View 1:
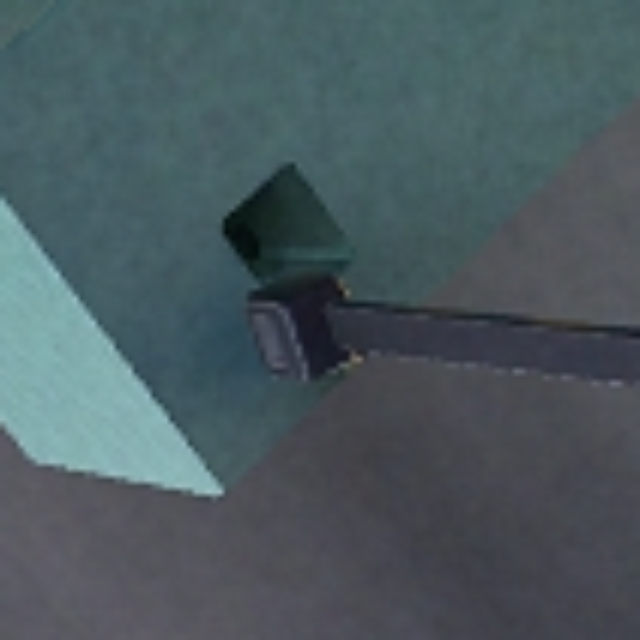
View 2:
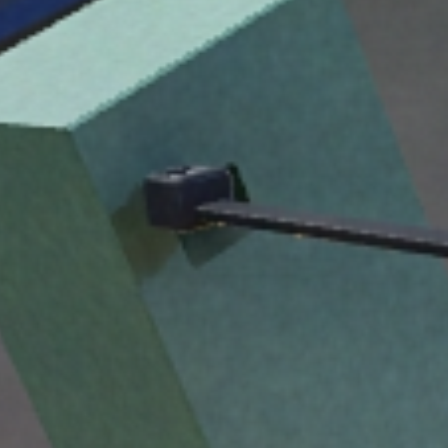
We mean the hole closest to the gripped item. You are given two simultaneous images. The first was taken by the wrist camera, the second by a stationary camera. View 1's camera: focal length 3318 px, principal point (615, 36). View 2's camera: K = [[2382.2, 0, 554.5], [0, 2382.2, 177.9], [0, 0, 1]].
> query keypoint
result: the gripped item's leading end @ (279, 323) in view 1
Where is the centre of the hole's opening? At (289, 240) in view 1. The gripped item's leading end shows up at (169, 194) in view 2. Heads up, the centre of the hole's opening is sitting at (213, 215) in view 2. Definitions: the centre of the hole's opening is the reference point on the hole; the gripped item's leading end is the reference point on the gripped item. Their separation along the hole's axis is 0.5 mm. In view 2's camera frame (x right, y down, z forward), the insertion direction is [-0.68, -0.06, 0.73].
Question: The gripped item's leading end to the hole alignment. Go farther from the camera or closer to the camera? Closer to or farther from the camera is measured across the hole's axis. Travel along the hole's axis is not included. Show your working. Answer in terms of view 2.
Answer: View 2: leading end at (169, 194), hole at (213, 215)
View 1: leading end at (279, 323), hole at (289, 240)
Let g be the gap along the axis, d the offset away from view 2's camera, and s the offset downward in view 2
s ≈ -1.2 mm
In view 2 it looks -3.4 mm out along the axis: 0.58 g + 0.82 d = -3.4
In view 1 it looks 4.6 mm across the axis (down is positive): -0.99 d - 0.13 s = 4.6
Solving: g = 0.5 mm, d = -4.5 mm
Final answer: farther

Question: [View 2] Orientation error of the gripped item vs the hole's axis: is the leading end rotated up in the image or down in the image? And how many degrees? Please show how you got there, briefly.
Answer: Leading end at (169, 194)
20 mm back along its center line: (329, 217)
If it were straight, that would be at (332, 213)
The difference has a component of 3.8 px down in the image
At about 14.48 px/mm, that's 3.8 / 14.48 = 0.3 mm
Its rear end leans asin(0.3 / 20) = 1° that way, so its leading end points up in the image
Final answer: up, 1°

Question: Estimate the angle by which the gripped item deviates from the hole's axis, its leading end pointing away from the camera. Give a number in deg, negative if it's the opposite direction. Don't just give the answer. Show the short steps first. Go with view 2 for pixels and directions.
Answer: Leading end at (169, 194)
20 mm back along its center line: (329, 217)
If it were straight, that would be at (332, 213)
The difference has a component of 2.6 px closer to the camera
At about 11.47 px/mm, that's 2.6 / 11.47 = 0.2 mm
Its rear end leans asin(0.2 / 20) = 1° that way, so its leading end points farther from the camera
Final answer: 1

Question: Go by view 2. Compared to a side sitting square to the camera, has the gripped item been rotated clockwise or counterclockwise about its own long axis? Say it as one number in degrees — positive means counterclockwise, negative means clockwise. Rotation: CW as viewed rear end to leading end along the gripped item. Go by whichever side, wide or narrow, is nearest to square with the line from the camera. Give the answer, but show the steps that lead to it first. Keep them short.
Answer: Across its leading end, its midline runs from (166, 169) to (172, 220)
Square to the camera, that would run from (173, 169) to (165, 220)
So it's rolled about 19° counterclockwise
Final answer: 19

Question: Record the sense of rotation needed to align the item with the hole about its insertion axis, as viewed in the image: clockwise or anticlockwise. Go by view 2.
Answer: anticlockwise

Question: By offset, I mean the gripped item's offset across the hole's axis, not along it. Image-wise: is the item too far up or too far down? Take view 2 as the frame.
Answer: Too far up
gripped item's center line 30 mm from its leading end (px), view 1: (578, 357)
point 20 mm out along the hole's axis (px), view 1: (474, 249)
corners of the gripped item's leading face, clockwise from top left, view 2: (137, 176), (194, 162), (201, 212), (144, 227)
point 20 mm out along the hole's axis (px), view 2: (376, 235)
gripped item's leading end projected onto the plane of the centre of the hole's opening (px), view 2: (166, 194)
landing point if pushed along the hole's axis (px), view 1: (275, 323)
